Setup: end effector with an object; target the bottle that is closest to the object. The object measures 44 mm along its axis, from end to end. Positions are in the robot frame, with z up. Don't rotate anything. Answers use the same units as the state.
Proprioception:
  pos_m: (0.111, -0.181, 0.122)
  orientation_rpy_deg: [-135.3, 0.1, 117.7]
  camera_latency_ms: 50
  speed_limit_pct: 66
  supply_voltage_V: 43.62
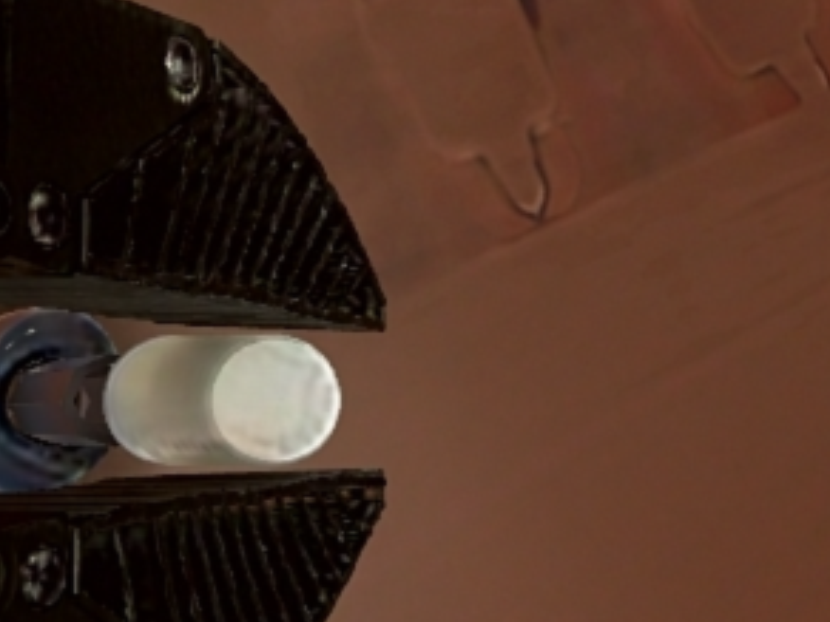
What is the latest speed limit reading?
66%
